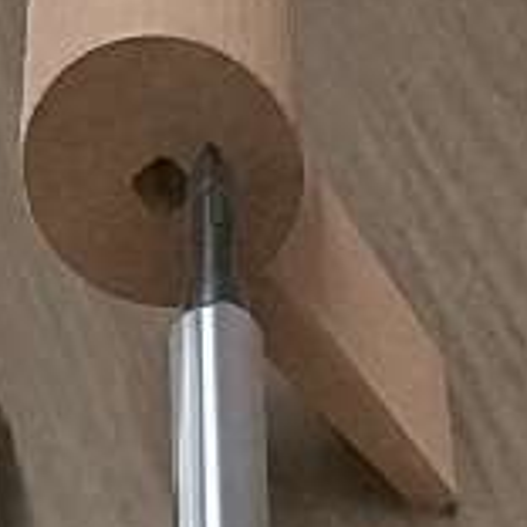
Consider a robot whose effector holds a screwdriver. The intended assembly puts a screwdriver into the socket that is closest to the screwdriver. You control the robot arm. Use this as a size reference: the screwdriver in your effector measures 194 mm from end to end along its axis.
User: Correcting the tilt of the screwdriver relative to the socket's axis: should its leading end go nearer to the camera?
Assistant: no

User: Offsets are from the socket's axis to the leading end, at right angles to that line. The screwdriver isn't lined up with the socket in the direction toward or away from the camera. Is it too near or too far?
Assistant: Too near

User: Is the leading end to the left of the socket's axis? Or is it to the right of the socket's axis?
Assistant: right

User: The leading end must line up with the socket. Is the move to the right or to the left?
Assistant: left

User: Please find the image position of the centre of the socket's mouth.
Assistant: (163,187)

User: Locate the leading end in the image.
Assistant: (211,148)

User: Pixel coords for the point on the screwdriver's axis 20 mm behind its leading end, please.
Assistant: (215,340)

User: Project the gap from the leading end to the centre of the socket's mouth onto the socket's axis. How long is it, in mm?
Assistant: 1 mm

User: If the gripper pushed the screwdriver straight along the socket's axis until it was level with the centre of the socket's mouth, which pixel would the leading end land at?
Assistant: (211,139)

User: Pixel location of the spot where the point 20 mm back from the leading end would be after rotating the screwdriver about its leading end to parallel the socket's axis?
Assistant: (213,311)
